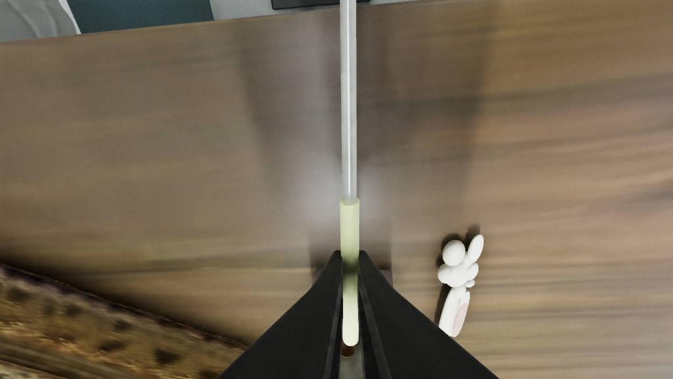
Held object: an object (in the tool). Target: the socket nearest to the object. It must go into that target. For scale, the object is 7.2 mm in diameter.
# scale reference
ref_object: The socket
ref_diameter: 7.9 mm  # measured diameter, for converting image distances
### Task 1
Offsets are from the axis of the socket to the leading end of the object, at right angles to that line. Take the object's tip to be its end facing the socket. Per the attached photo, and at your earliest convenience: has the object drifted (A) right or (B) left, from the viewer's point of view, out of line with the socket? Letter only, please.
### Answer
A
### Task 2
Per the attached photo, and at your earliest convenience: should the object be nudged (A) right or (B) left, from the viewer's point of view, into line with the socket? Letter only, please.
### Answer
B
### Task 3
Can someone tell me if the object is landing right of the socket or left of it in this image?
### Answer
It's landing right of it.
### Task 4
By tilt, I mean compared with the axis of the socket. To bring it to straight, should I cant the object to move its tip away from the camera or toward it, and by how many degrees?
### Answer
Tip toward the camera, 4°
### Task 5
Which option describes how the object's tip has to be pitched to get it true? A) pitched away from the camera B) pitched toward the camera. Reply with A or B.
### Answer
B
